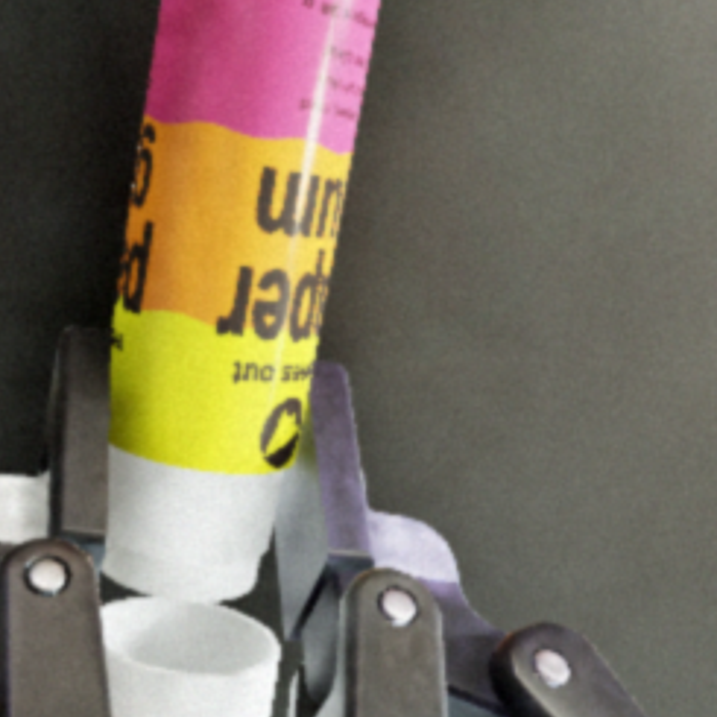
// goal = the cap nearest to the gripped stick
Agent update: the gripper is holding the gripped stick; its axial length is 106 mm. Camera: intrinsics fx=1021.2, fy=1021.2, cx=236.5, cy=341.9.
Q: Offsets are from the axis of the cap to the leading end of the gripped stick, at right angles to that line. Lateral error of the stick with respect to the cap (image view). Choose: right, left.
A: Left

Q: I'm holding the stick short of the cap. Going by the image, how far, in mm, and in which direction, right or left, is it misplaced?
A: 2.5 mm, left

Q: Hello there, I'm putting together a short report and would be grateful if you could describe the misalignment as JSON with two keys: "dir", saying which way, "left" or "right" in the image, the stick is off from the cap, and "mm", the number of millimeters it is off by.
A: {"dir": "left", "mm": 2.5}

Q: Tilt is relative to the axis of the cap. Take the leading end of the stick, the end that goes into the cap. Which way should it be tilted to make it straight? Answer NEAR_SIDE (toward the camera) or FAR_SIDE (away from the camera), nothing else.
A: NEAR_SIDE

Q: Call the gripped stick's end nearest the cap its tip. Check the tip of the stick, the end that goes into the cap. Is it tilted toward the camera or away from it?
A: Away from it
